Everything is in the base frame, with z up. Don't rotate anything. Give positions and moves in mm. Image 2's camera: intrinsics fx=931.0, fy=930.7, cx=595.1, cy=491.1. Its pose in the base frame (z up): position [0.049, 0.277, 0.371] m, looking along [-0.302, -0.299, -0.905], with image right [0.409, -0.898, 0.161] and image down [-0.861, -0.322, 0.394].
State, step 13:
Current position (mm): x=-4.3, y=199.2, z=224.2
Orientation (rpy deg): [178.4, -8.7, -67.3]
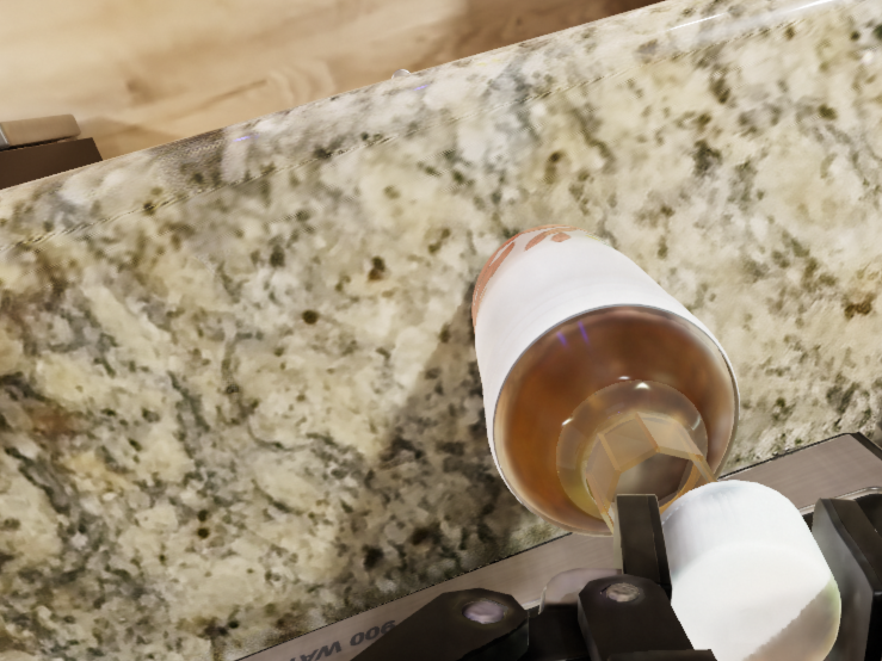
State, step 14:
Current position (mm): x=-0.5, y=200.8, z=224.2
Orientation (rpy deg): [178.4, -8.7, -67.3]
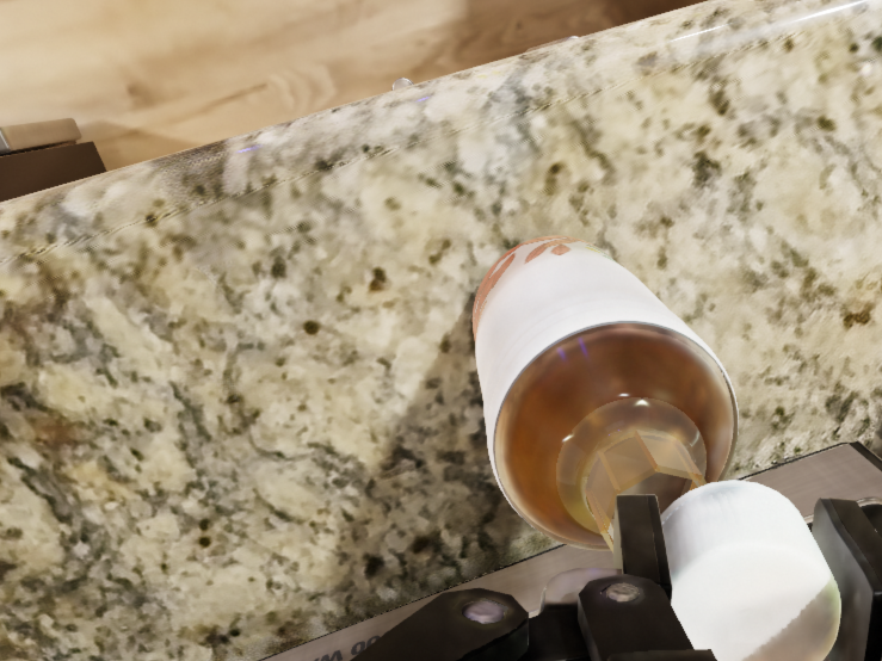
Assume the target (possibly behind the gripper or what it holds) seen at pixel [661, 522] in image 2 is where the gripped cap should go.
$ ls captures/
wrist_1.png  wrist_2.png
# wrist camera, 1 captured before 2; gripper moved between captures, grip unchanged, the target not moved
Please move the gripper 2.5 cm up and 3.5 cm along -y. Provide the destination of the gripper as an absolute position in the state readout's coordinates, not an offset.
x=-0.5, y=165.8, z=249.2

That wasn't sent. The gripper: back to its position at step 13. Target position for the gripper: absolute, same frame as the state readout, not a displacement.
x=-4.3, y=199.2, z=224.2
